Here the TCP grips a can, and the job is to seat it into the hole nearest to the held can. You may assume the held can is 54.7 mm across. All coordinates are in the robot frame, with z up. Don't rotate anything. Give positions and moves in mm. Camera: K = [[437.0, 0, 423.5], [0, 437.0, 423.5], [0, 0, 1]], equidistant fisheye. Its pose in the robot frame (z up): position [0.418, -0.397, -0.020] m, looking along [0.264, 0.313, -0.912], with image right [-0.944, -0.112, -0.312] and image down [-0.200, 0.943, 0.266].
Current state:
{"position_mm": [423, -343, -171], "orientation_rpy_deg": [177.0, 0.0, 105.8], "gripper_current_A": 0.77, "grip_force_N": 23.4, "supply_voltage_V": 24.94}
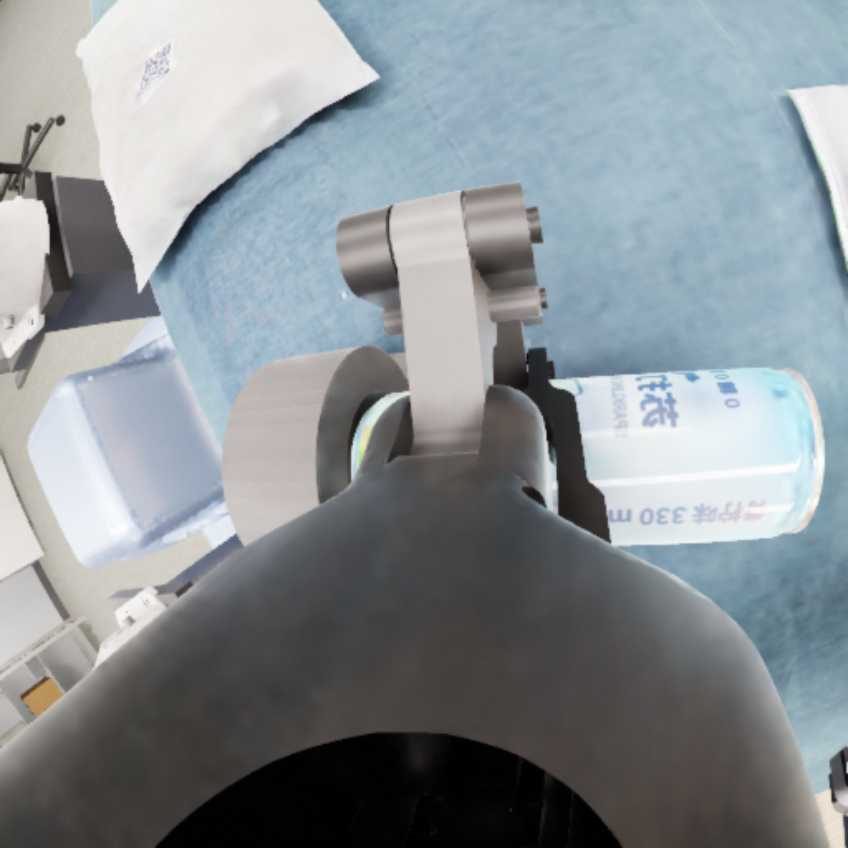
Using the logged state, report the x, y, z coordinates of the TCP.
[423, -343, -171]
